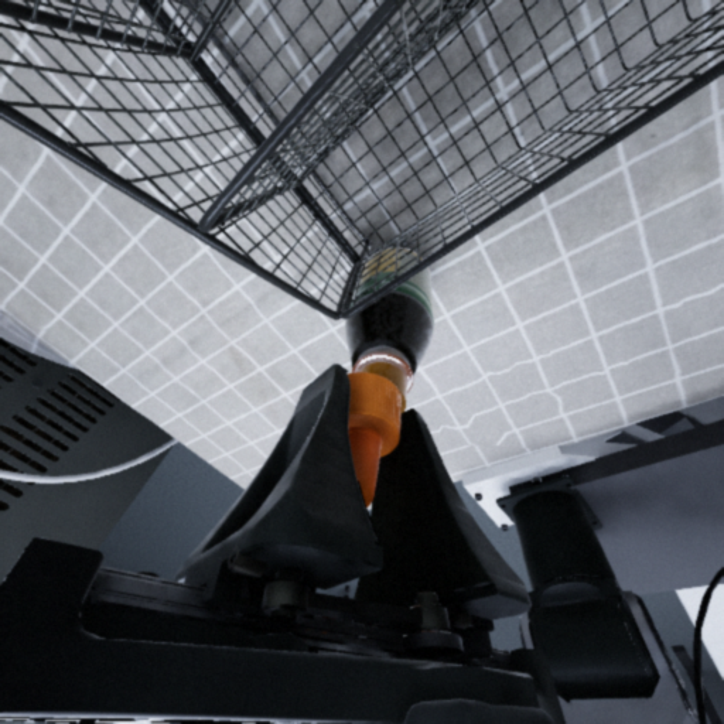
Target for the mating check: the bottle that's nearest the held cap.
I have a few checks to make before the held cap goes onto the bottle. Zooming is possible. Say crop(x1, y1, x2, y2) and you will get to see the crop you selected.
crop(260, 250, 480, 470)
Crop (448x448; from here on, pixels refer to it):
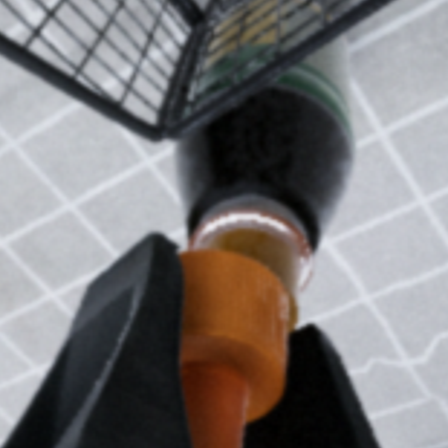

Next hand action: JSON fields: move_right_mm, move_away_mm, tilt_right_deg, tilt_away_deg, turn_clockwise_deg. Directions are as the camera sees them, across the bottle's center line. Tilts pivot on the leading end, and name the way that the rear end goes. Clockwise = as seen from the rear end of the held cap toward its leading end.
{"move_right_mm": 7.2, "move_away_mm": 12.5, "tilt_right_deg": -4, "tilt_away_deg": -6, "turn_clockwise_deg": 0}
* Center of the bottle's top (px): [242, 313]
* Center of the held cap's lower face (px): [210, 304]
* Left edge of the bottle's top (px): [188, 304]
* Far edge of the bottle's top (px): [235, 351]
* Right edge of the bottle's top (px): [297, 322]
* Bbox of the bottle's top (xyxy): [188, 269, 298, 352]
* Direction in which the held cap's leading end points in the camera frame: [0.06, -0.67, 0.74]
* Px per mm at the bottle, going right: 4.4
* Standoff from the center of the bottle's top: 12.5 mm
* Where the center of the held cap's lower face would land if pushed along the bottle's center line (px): [217, 265]
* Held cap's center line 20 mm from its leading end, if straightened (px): [196, 378]
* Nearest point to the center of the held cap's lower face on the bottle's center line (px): [237, 352]
